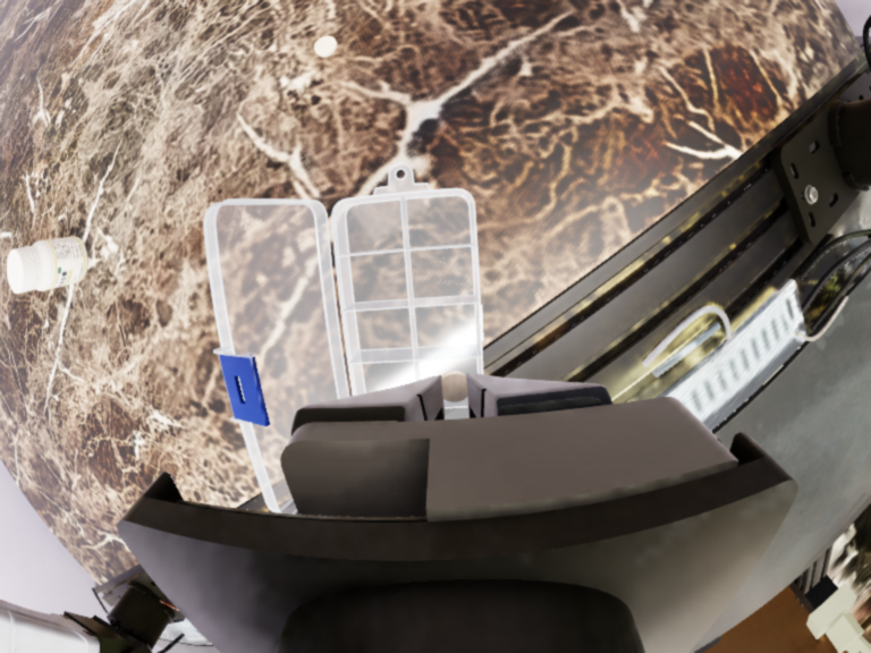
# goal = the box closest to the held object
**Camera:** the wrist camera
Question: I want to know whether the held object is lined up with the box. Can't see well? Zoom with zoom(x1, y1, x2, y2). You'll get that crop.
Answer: zoom(370, 270, 520, 420)
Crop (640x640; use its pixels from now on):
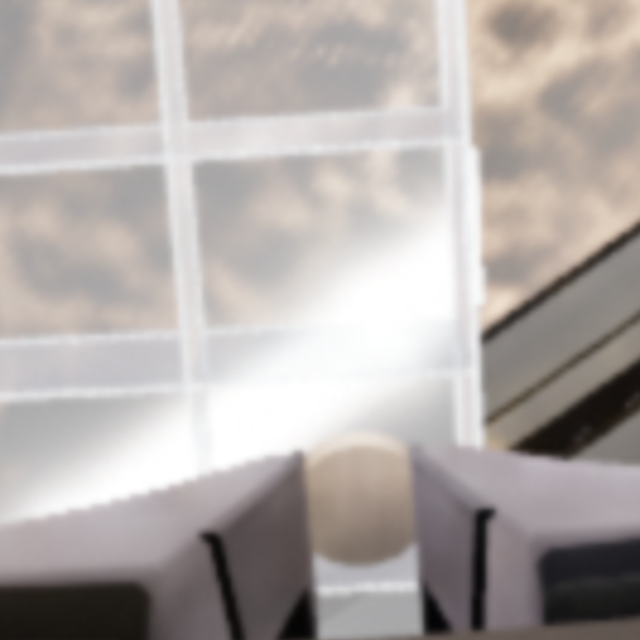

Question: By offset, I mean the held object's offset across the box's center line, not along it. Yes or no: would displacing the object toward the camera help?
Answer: Yes

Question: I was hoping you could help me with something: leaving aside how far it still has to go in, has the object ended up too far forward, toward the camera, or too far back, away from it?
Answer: back

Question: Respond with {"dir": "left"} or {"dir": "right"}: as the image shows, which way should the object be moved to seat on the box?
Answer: {"dir": "left"}

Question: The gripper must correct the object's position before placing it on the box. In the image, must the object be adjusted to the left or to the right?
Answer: To the left

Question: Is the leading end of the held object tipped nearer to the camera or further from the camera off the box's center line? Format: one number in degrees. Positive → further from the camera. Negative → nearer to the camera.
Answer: -8
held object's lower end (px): [358, 485]
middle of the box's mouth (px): [323, 266]
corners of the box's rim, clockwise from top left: [171, 162], [461, 144], [471, 366], [191, 383]
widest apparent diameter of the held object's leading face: 138 px
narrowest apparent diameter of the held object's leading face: 117 px
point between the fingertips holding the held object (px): [363, 517]
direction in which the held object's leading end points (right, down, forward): [-0.01, -0.39, 0.92]
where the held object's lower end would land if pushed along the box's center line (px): [353, 359]
